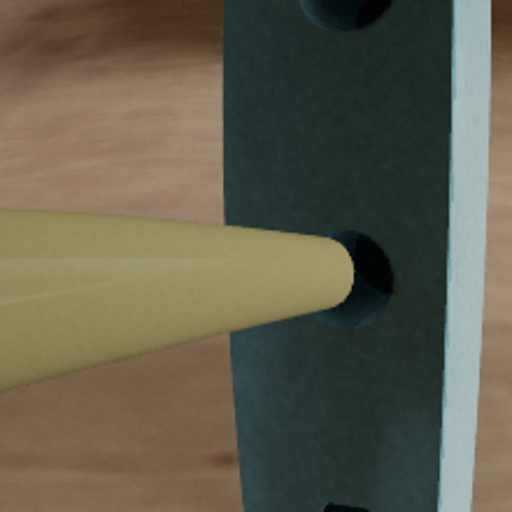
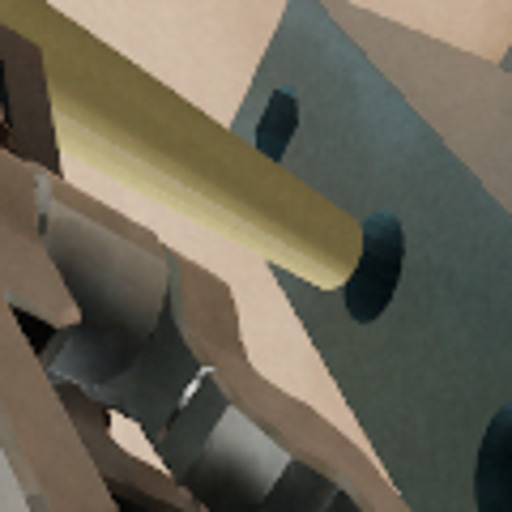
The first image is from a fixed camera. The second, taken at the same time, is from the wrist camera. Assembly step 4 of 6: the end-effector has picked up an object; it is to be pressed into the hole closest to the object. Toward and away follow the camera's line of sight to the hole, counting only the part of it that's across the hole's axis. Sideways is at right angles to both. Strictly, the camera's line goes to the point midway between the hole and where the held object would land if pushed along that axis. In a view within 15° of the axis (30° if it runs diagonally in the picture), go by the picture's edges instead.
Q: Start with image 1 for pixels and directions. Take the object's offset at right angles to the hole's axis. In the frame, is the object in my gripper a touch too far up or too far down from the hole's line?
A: up
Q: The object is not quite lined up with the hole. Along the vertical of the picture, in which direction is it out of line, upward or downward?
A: Upward
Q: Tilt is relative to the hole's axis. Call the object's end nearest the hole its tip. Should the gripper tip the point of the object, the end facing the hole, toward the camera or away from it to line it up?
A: Away from it
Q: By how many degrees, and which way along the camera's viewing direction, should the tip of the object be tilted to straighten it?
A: 7.1° away from the camera
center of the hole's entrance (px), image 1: [344, 279]
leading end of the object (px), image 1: [322, 273]
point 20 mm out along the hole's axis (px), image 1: [279, 313]
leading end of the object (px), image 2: [336, 252]
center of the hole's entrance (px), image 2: [373, 266]
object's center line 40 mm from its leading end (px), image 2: [76, 92]
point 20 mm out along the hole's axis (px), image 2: [225, 209]
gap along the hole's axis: 6 mm
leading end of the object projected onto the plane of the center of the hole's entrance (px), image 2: [380, 269]
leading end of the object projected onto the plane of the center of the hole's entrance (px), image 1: [339, 265]
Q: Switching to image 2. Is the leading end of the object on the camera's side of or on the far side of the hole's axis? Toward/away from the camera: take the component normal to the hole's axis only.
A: camera's side
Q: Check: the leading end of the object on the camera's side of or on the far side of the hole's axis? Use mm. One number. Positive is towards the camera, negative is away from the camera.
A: 2
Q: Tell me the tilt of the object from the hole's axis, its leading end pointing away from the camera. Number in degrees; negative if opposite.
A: 10.6
